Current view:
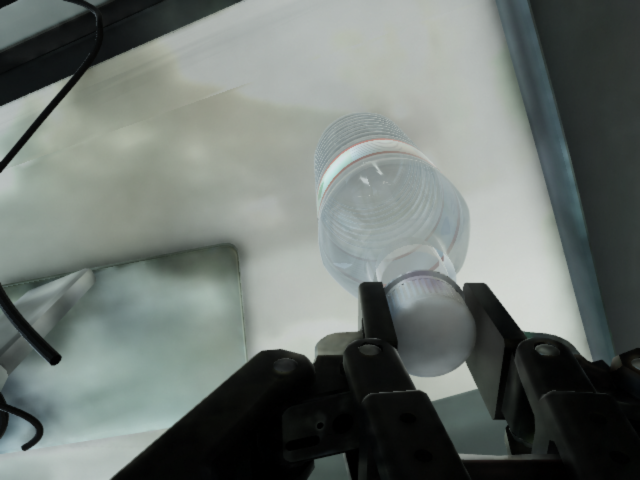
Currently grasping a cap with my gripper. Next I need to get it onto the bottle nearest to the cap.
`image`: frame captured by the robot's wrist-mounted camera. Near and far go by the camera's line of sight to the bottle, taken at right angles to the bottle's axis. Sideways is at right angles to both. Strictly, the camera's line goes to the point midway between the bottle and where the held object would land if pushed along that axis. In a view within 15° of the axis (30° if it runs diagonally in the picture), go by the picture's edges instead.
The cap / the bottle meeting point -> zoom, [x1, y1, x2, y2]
[350, 240, 500, 390]
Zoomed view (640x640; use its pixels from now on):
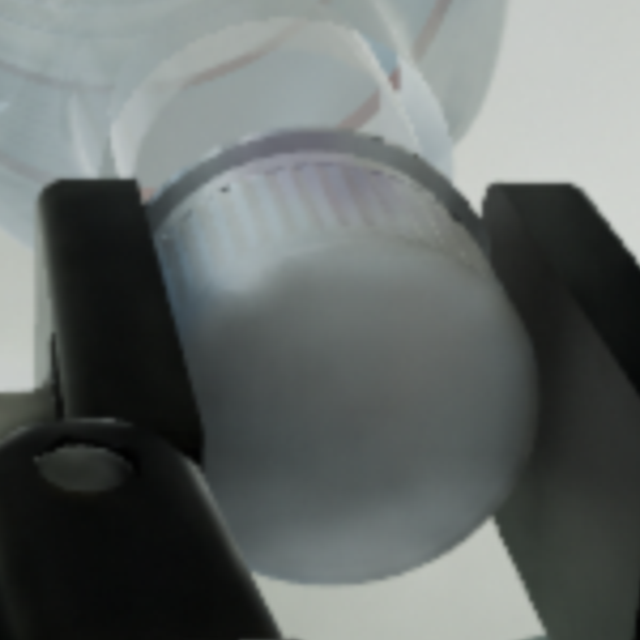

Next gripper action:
Swing the cap's tail end 2.1° to the far side, pivoting on its leading end. Shift the cap 1.9 mm right and 1.5 mm to the near side. Then push it straight on.

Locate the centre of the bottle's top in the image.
(276, 184)

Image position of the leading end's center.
(299, 306)

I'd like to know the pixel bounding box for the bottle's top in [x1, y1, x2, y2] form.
[129, 48, 423, 315]

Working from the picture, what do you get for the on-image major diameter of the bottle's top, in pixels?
299

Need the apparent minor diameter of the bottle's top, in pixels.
265

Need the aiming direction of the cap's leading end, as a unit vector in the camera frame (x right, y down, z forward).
[-0.01, -0.32, 0.95]

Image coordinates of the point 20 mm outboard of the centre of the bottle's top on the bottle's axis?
(330, 308)

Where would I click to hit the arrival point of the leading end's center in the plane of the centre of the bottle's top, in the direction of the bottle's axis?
(260, 210)

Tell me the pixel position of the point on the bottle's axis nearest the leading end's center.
(317, 278)
